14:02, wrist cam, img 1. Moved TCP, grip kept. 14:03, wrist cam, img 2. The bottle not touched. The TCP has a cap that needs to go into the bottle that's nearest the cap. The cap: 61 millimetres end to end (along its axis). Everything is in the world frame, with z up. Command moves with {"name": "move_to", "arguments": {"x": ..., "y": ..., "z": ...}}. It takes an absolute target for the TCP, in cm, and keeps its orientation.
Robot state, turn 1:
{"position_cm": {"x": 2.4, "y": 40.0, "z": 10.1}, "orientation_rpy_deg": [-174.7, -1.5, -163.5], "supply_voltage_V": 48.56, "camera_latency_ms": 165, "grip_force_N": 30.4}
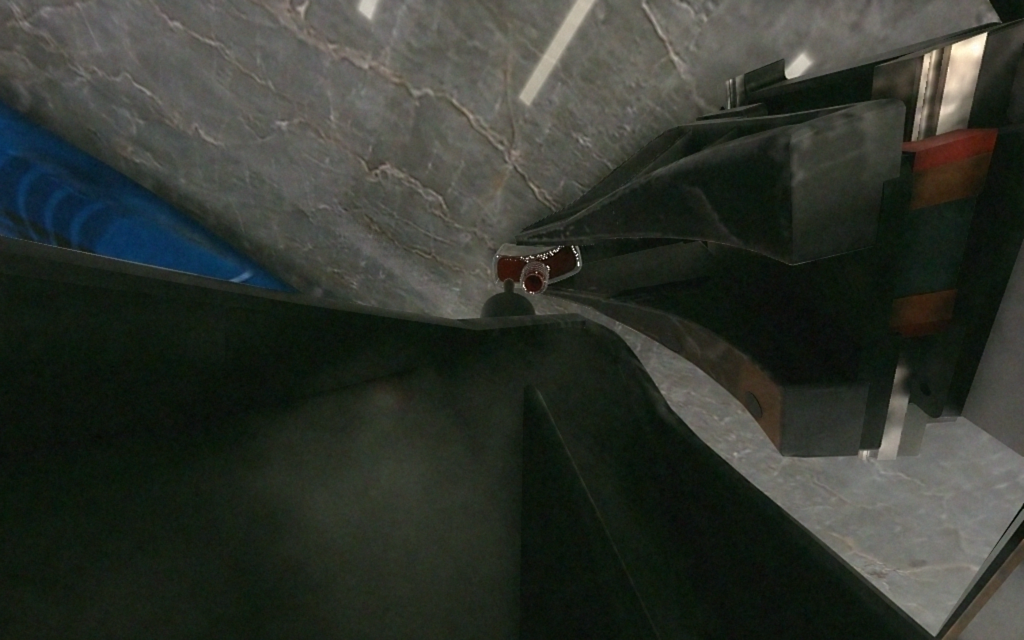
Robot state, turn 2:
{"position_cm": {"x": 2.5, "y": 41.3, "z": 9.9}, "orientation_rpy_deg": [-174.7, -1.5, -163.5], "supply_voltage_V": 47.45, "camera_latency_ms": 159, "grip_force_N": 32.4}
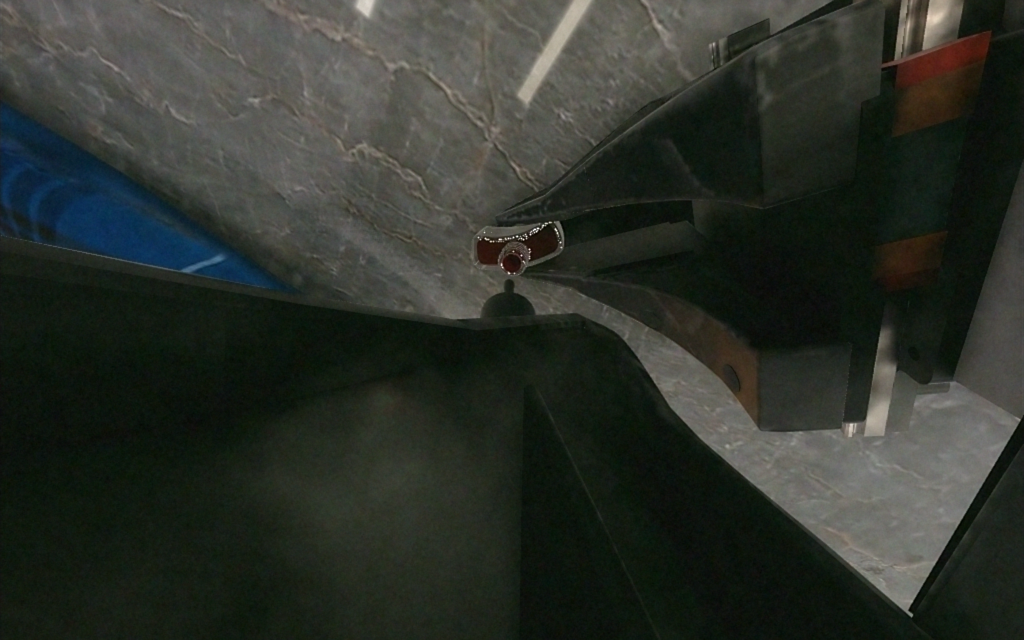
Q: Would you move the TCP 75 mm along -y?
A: {"name": "move_to", "arguments": {"x": 2.5, "y": 33.8, "z": 9.9}}
